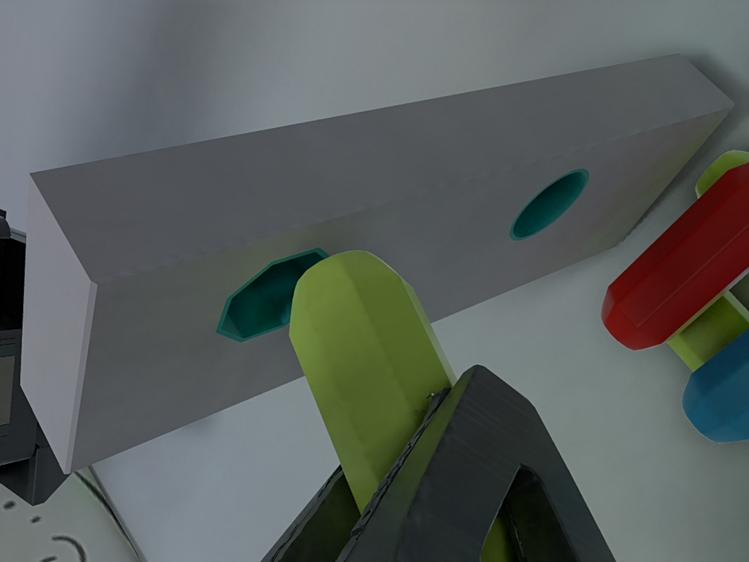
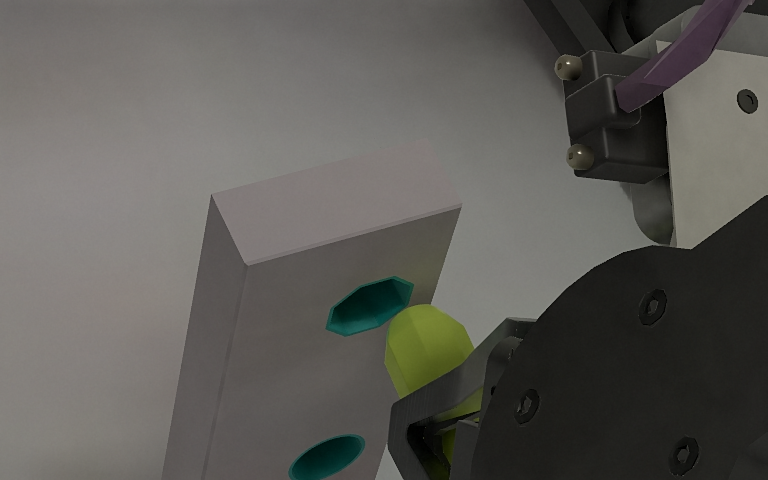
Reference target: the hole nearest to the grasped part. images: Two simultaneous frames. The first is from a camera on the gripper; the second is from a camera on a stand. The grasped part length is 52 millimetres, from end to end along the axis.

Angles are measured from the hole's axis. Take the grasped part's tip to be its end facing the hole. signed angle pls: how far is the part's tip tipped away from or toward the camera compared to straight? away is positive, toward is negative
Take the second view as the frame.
+10.9°
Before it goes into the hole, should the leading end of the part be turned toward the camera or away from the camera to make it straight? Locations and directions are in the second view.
toward
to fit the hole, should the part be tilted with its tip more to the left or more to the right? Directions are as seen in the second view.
left
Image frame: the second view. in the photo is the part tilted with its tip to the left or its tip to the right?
right
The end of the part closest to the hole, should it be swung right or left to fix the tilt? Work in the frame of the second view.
It should be swung left.
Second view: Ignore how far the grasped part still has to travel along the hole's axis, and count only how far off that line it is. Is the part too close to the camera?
No.
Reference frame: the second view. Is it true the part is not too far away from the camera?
No
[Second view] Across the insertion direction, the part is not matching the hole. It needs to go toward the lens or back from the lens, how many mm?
Toward the lens, 7.9 mm.
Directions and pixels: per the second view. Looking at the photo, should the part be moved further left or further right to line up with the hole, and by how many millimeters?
Further left, 7.4 mm
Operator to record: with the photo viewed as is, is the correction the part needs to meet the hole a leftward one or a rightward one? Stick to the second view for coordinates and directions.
Leftward
